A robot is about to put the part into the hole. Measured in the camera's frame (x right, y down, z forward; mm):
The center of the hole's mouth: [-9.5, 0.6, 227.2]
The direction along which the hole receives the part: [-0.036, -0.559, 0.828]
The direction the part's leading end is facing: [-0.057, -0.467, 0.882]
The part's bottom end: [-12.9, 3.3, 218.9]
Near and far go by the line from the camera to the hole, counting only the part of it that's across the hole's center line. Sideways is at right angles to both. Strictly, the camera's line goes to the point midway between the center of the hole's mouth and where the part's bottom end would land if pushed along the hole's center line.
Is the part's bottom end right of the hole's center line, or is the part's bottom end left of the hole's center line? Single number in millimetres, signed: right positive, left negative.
-3.7
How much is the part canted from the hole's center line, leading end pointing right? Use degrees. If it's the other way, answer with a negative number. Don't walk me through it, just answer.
-1
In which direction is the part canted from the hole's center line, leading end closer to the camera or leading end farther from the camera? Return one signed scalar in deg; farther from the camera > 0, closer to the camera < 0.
+6
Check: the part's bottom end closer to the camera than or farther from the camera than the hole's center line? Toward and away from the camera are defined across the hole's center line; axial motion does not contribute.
Closer
